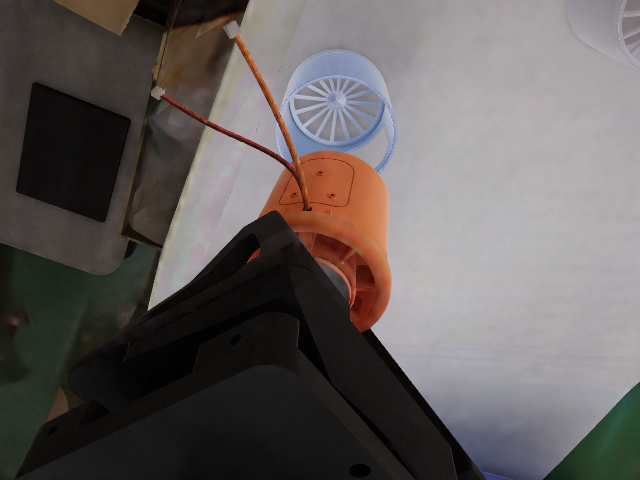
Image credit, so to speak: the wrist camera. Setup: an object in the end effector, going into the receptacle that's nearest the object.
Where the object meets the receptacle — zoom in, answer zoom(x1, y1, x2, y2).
zoom(160, 30, 460, 330)
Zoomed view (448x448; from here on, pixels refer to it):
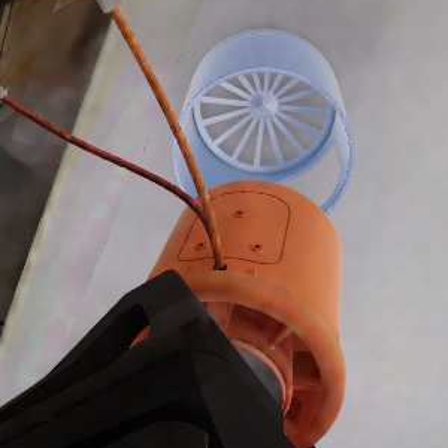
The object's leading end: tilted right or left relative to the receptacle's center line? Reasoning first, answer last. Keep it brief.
Leading end at [256, 255]
30 mm back along its center line: [239, 318]
If it were straight, that would be at [254, 309]
The difference has a component of 14.8 px left
At about 3.87 px/mm, that's 14.8 / 3.87 = 3.8 mm
Its tail end leans asin(3.8 / 30) = 7° that way, so its leading end points right
=> right
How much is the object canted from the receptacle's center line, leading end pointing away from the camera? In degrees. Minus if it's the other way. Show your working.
Leading end at [256, 255]
30 mm back along its center line: [239, 318]
If it were straight, that would be at [254, 309]
The difference has a component of 9.7 px away from the camera
At about 3.31 px/mm, that's 9.7 / 3.31 = 2.9 mm
Its tail end leans asin(2.9 / 30) = 6° that way, so its leading end points towards the camera
=> -6
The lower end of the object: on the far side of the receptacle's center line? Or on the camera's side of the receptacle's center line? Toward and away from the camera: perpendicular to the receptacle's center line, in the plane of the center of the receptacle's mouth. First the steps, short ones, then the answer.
Leading end at [256, 255], receptacle at [262, 158]
Gap along the axis ≈ 30.6 mm
Pushed straight in, it lands at [257, 211]
Its miss has a component of 52.8 px away from the camera
Scale that way ≈ 2.98 px/mm
Offset = 52.8 / 2.98 = 17.7 mm
=> far side
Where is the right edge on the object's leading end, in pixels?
[342, 263]
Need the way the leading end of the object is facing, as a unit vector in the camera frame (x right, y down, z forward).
[0.16, -0.59, 0.79]
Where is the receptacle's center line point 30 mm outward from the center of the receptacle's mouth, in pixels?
[262, 198]
